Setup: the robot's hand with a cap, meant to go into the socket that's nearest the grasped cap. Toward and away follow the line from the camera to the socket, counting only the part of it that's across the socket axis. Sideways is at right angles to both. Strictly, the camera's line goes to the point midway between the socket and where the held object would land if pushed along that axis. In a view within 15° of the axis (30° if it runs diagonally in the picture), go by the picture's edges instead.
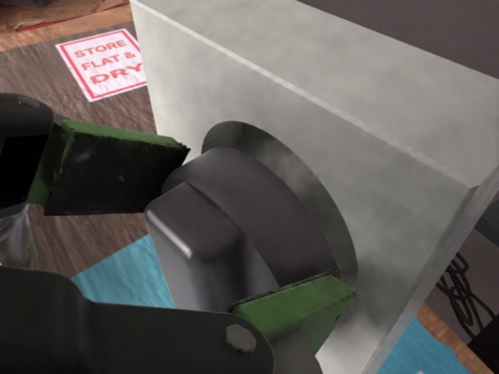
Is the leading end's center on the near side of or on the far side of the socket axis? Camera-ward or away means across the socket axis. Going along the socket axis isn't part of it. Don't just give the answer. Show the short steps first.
Leading end at (261, 237), socket at (267, 219)
Gap along the axis ≈ 1.9 mm
Pushed straight in, it lands at (266, 233)
Its miss has a component of 9.7 px to the far side
Scale that way ≈ 1.5 px/mm
Offset = 9.7 / 1.5 = 6.5 mm
=> far side

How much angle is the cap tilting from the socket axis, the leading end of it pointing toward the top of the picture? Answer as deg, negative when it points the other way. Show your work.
Leading end at (261, 237)
30 mm back along its center line: (182, 297)
If it were straight, that would be at (182, 297)
The difference has a component of 0.7 px toward the top of the picture
At about 3.71 px/mm, that's 0.7 / 3.71 = 0.2 mm
Its rear end leans asin(0.2 / 30) = 0° that way
=> 0

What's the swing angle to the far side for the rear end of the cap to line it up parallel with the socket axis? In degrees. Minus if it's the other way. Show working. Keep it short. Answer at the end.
If it were straight, the cap would be seen about 64° from end-on
It's seen about 65° from end-on
Its rear end leans 65 - 64 = 1° to the far side, so its leading end points to the near side
=> -1
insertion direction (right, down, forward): [0.73, -0.49, 0.47]
